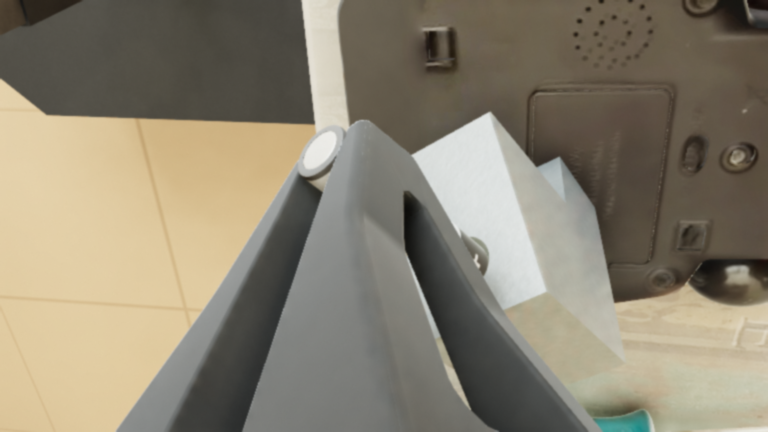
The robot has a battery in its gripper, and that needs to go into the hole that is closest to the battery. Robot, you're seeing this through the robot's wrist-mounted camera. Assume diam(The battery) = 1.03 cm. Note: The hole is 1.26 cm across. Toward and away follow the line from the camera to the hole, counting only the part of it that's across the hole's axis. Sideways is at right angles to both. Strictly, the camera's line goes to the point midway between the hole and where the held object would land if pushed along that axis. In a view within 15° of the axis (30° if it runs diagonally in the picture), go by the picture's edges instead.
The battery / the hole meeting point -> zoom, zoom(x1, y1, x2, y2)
zoom(390, 190, 600, 400)
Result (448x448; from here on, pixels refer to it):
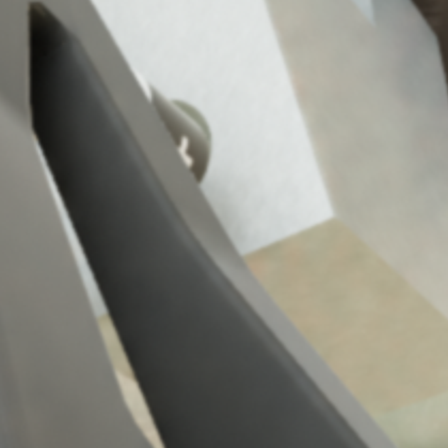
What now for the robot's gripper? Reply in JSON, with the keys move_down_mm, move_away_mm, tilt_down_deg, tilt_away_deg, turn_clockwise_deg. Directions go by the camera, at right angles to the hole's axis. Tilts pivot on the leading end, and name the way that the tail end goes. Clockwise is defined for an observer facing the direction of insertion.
{"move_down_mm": -0.5, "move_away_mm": 8.8, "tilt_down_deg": 0, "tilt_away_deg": -8, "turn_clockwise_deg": 0}
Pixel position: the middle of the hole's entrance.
(155, 155)
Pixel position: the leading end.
(172, 175)
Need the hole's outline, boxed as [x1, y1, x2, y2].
[102, 99, 211, 213]
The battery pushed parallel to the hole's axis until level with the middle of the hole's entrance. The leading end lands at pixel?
(209, 204)
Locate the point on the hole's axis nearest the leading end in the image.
(118, 125)
